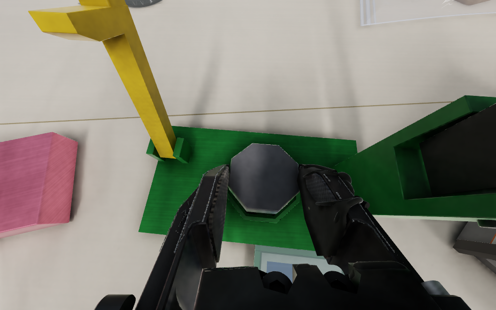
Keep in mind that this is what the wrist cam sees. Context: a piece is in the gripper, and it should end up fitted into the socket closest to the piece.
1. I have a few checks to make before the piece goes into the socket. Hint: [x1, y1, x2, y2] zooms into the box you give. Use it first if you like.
[200, 100, 330, 230]
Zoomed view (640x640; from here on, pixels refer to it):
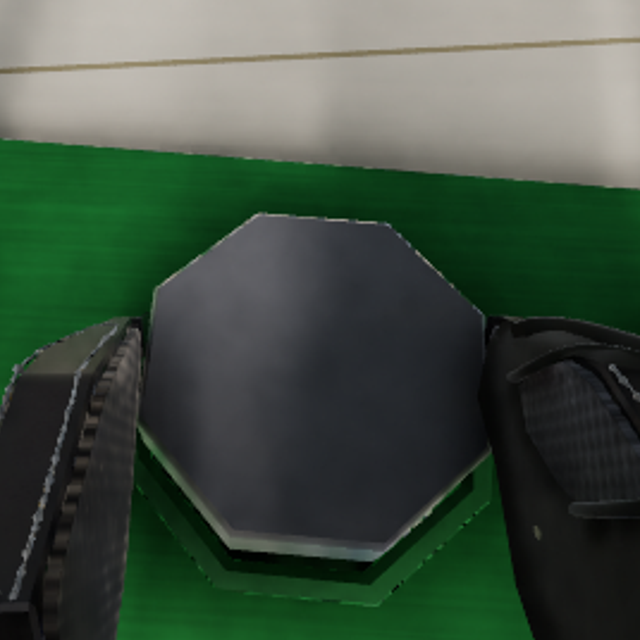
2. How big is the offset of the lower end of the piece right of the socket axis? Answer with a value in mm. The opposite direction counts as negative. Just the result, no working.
-0.5
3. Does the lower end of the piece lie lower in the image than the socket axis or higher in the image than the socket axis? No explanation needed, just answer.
Higher
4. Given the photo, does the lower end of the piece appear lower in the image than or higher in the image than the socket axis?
Higher
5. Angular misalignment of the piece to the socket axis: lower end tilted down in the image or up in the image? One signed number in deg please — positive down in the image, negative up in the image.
7
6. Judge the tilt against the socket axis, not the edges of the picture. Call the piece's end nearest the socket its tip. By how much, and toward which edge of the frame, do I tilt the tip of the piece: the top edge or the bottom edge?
7° toward the top edge
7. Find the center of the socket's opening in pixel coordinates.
[308, 405]
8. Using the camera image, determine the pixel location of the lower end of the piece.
[308, 392]
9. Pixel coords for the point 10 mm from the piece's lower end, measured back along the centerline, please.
[315, 369]
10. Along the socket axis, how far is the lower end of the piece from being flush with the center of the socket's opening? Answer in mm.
Hard to tell from nearly end-on: probably 0 to 10 mm. A side view would settle it.
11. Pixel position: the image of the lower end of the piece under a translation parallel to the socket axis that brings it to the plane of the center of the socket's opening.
[304, 401]
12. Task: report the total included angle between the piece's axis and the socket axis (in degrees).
7
